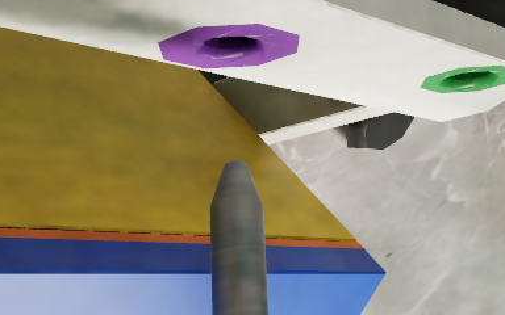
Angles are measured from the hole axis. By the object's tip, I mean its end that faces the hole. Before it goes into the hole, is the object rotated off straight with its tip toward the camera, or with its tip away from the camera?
It's rotated with its tip away from the camera.

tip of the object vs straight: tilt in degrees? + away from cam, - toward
+3.0°

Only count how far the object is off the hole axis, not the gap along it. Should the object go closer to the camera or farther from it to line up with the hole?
Farther
